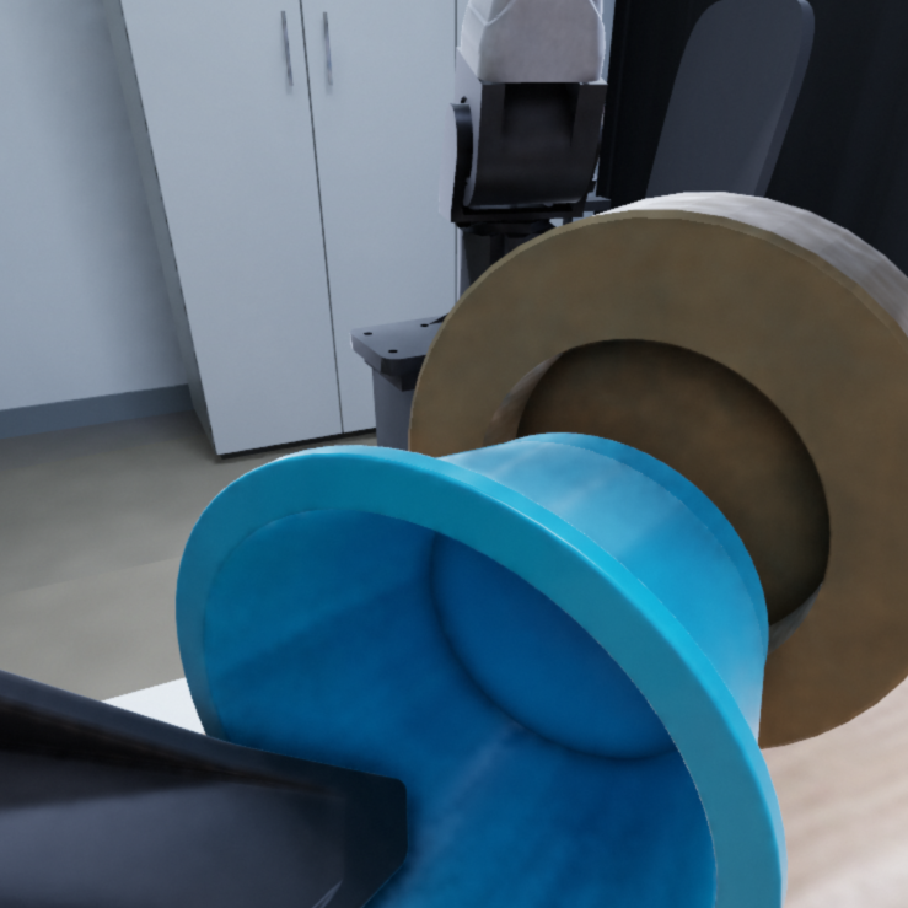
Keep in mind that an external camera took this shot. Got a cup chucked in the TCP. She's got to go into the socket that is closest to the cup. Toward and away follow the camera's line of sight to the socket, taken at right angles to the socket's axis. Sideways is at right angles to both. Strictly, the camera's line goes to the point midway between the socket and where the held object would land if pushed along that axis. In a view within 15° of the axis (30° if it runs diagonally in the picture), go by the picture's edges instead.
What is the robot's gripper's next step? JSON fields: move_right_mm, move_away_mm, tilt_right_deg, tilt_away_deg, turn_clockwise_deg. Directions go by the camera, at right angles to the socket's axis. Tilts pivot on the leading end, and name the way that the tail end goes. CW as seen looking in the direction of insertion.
{"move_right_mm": -2.9, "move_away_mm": -2.5, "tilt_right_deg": 0, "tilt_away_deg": 3, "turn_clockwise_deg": 0}
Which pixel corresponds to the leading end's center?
(578, 610)
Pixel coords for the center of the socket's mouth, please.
(630, 528)
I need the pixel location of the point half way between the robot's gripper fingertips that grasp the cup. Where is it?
(389, 832)
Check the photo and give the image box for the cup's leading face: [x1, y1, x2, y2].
[429, 431, 769, 759]
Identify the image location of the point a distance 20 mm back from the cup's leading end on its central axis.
(514, 680)
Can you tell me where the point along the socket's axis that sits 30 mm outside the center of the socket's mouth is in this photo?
(543, 618)
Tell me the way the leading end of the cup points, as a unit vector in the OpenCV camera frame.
[0.53, -0.47, 0.70]
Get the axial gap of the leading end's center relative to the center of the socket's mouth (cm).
2.1
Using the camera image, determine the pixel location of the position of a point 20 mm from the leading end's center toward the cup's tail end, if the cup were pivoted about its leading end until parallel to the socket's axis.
(510, 685)
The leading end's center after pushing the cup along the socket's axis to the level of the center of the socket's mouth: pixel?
(634, 549)
